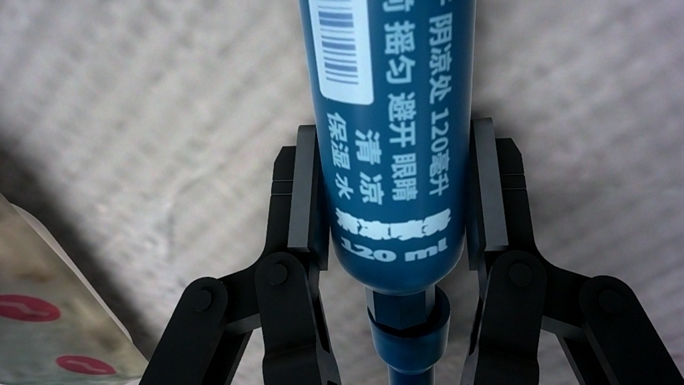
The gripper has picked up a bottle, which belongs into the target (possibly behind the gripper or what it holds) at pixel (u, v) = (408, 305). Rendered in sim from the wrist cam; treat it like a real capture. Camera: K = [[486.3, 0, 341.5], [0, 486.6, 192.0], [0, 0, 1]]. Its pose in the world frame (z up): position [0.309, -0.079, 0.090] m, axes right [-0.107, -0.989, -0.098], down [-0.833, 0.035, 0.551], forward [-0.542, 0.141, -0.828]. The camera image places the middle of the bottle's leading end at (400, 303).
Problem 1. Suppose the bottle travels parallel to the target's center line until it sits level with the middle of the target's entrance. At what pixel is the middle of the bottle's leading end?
(400, 310)
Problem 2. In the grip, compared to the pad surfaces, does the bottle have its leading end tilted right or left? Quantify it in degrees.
0°
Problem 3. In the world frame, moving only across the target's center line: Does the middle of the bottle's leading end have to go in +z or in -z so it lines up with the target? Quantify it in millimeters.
-z, 2 mm
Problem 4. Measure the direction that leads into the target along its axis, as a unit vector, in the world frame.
[-1.00, 0.00, 0.00]
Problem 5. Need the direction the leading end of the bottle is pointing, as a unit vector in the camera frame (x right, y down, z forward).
[0.10, 0.83, 0.54]
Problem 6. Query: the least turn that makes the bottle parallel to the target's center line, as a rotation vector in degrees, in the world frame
[0, 0, 0]
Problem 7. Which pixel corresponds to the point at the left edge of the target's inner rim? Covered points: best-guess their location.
(373, 306)
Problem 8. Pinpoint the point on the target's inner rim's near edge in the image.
(410, 333)
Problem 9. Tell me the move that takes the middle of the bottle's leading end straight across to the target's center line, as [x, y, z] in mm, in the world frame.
[0.0, -2.6, -2.3]
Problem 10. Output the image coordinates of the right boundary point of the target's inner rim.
(444, 304)
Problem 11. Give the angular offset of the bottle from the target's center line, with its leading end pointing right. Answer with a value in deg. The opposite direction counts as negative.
0
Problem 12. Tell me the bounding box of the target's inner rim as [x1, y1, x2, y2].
[374, 280, 443, 332]
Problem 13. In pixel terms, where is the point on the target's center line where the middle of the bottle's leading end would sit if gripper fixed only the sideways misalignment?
(408, 298)
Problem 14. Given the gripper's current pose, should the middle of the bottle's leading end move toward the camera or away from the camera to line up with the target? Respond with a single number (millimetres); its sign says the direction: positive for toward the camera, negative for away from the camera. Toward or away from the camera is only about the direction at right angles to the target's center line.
-2
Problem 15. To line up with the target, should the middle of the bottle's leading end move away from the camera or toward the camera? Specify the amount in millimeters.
Away, 2 mm
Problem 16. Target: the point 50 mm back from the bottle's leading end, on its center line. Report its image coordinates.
(394, 175)
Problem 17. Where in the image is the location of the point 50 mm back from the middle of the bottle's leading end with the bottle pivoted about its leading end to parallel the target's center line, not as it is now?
(393, 175)
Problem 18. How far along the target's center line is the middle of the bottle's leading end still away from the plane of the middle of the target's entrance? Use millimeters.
3 mm
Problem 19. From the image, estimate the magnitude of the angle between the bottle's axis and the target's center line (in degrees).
0°
